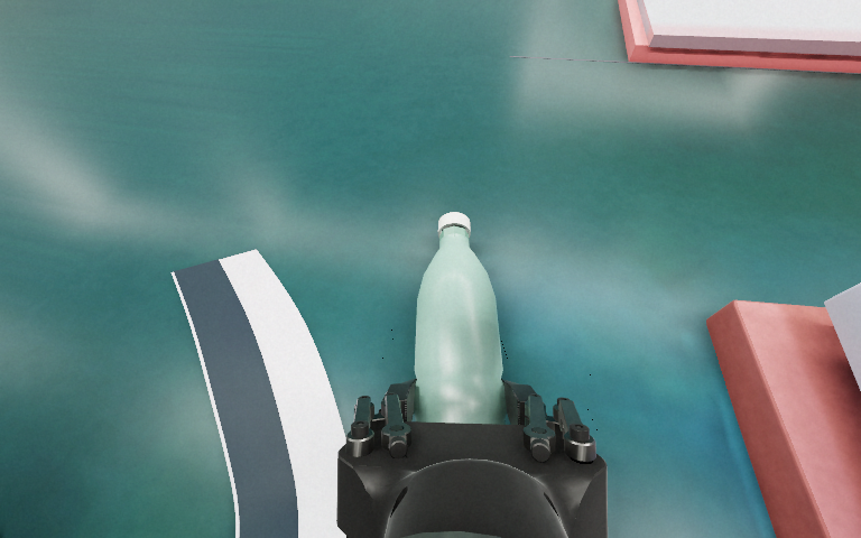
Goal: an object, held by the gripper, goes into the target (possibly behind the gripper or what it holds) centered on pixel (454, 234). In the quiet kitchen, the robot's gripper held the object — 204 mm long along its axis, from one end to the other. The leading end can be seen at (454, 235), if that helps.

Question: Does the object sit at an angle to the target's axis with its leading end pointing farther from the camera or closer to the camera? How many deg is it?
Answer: closer, 4°

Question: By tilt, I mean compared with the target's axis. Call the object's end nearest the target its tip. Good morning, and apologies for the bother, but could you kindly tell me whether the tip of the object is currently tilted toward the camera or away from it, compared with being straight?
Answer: Toward

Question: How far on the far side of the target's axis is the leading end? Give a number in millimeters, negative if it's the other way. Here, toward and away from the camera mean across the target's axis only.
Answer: -15.5

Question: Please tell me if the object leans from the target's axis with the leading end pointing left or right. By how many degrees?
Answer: left, 2°
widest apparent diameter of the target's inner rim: 28 px
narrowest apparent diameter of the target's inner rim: 19 px
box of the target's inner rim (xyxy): [440, 224, 468, 243]
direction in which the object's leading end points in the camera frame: [0.01, -0.85, 0.52]
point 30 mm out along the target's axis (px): (454, 259)
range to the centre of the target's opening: 30.5 cm
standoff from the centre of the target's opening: 14.8 mm
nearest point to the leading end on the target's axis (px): (454, 246)
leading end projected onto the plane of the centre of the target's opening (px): (454, 222)
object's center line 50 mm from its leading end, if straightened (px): (453, 283)
